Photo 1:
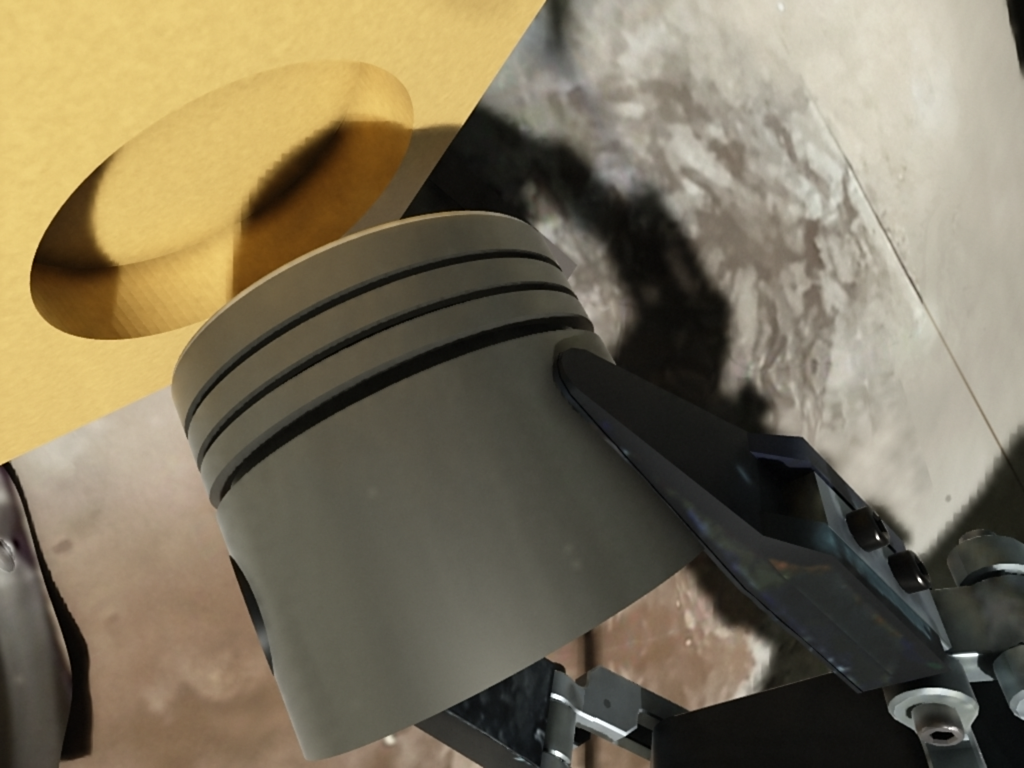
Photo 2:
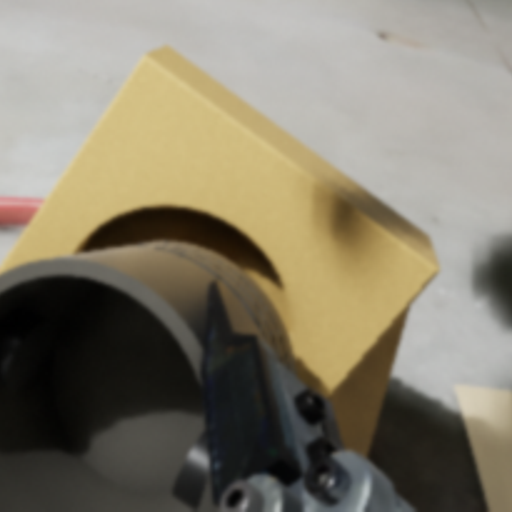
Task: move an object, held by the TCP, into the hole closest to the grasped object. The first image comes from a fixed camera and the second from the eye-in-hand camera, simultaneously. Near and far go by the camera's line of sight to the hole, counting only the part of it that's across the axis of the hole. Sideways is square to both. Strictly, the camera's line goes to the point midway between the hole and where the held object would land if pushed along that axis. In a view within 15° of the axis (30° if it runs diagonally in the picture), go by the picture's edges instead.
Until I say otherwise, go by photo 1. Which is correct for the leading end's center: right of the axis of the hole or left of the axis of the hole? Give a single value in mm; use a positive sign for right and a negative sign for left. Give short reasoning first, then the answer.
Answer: Leading end at (377, 334), hole at (251, 218)
Gap along the axis ≈ 25.9 mm
Pushed straight in, it lands at (279, 206)
Its miss has a component of 29.8 px right
Scale that way ≈ 6.37 px/mm
Offset = 29.8 / 6.37 = 4.7 mm
Answer: 4.7
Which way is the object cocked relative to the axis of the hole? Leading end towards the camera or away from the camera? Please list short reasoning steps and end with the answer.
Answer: If it were straight, the object would be seen about 79° from end-on
It's seen about 67° from end-on
Its tail end leans 79 - 67 = 12° towards the camera, so its leading end points away from the camera
Answer: away
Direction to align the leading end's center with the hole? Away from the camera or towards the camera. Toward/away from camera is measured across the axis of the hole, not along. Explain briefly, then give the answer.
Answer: Photo 1: leading end at (377, 334), hole at (251, 218)
Photo 2: leading end at (169, 372), hole at (171, 321)
Let g be the gap along the axis, d the offset away from photo 1's camera, and s the offset to the right in photo 1
s ≈ 4.7 mm
In photo 1 it looks 24.2 mm out along the axis: 0.91 g + 0.41 d - 0.01 s = 24.2
In photo 2 it looks 10.6 mm out along the axis: 0.42 g + 0.83 d - 0.36 s = 10.6
Solving: g = 25.9 mm, d = 1.7 mm
Answer: towards
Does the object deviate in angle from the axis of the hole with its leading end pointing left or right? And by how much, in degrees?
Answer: right, 11 degrees
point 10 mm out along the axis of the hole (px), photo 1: (290, 269)
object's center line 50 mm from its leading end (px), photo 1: (517, 631)
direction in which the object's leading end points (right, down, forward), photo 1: [-0.45, -0.86, 0.24]
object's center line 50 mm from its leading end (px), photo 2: (66, 428)
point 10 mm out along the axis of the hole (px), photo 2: (163, 336)
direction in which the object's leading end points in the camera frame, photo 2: [0.35, 0.03, 0.94]
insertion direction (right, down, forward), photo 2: [0.17, -0.20, 0.97]
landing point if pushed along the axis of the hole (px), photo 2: (188, 328)
